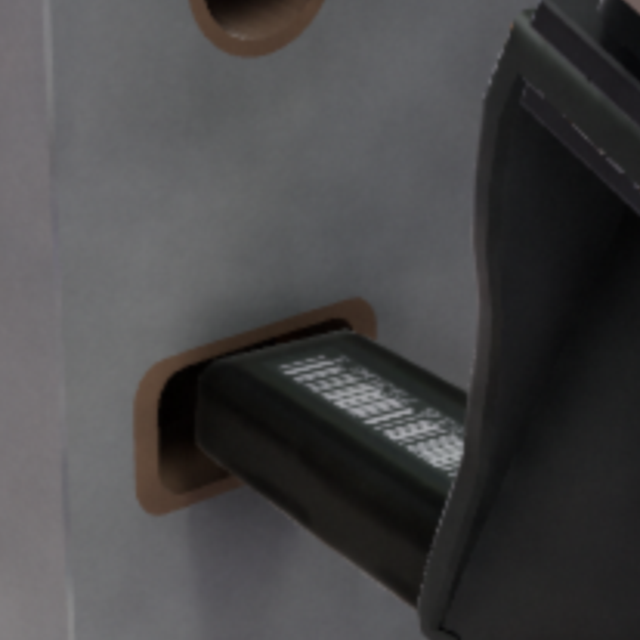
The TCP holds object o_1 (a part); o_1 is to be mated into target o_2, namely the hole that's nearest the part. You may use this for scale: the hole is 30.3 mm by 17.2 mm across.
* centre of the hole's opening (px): (258, 405)
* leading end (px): (270, 384)
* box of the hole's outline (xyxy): [157, 310, 356, 502]
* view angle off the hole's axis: 45.7°
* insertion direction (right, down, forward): [-0.63, -0.45, 0.64]
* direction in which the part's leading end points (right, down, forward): [-0.61, -0.46, 0.65]
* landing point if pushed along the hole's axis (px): (262, 379)
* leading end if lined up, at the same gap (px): (266, 410)
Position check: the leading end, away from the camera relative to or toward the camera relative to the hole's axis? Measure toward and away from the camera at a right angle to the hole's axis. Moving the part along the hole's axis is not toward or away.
toward
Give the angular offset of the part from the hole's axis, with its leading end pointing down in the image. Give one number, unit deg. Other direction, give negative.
-1.0
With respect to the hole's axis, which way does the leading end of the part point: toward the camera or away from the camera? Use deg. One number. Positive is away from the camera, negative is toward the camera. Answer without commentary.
+1.0
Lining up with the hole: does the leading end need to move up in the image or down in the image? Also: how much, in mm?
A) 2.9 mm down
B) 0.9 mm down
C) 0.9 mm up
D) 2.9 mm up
A
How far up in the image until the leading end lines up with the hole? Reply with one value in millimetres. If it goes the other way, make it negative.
-2.9
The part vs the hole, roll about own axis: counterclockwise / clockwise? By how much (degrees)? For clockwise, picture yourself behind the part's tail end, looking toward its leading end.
3.8° clockwise
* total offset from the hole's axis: 3.4 mm
